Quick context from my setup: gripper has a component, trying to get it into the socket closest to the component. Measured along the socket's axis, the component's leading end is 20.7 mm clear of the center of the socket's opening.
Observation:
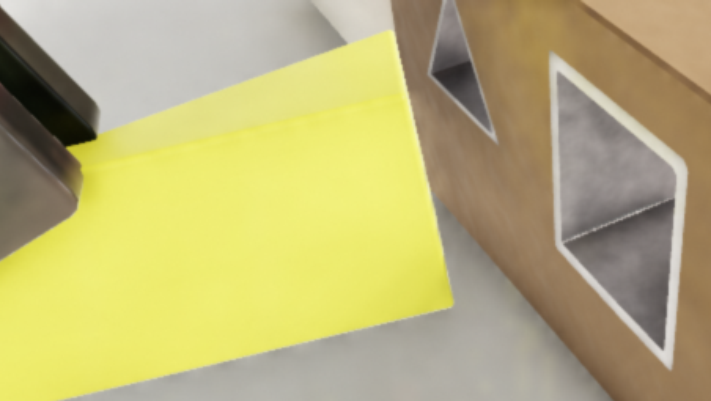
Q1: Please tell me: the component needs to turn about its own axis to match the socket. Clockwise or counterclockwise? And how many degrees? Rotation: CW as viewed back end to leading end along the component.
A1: Clockwise, 12°

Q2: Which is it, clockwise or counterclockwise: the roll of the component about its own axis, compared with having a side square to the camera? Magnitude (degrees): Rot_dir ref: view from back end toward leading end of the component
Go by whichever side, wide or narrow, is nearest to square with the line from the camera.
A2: Clockwise, 23°

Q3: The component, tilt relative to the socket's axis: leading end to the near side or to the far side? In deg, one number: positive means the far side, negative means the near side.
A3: -17

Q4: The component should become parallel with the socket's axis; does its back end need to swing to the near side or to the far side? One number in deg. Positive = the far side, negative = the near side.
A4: -17

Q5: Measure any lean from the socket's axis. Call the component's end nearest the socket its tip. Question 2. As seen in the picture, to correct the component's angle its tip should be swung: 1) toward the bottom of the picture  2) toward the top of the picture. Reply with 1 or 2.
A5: 2

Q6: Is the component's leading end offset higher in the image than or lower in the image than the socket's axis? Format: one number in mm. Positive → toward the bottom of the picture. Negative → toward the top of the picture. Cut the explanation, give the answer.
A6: -14

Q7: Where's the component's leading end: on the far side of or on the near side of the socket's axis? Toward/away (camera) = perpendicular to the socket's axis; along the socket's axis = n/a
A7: Far side

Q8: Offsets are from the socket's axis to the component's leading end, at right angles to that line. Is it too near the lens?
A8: No

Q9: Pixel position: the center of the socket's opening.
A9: [611, 213]

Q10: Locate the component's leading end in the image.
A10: [423, 165]

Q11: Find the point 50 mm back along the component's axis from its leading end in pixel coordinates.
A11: [36, 249]

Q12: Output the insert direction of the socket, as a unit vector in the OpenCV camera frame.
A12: [0.87, -0.38, 0.30]

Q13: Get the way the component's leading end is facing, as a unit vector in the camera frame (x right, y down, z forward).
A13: [0.98, -0.22, 0.03]

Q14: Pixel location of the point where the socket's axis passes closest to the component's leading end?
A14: [472, 268]

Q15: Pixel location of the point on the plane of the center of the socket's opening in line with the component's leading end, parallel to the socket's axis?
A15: [562, 115]
